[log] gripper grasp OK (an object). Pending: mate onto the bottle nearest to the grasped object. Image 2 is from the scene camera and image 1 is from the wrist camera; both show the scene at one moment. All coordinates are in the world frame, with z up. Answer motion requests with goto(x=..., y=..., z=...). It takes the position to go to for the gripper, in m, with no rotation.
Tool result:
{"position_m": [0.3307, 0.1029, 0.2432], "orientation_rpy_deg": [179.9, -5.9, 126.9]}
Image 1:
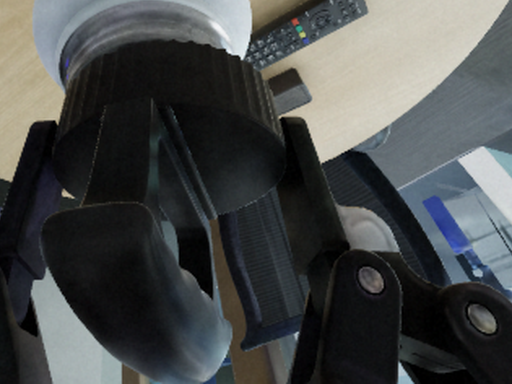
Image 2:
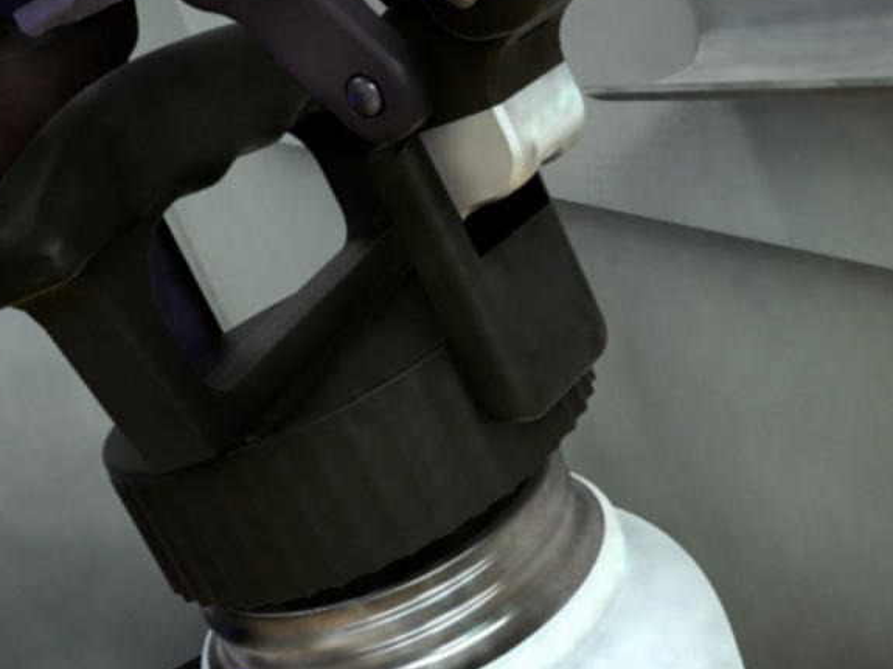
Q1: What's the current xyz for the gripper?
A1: [0.3307, 0.1029, 0.2432]
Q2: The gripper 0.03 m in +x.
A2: goto(x=0.3607, y=0.1029, z=0.2432)
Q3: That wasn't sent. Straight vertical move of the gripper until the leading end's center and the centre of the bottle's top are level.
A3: goto(x=0.3307, y=0.1029, z=0.2372)
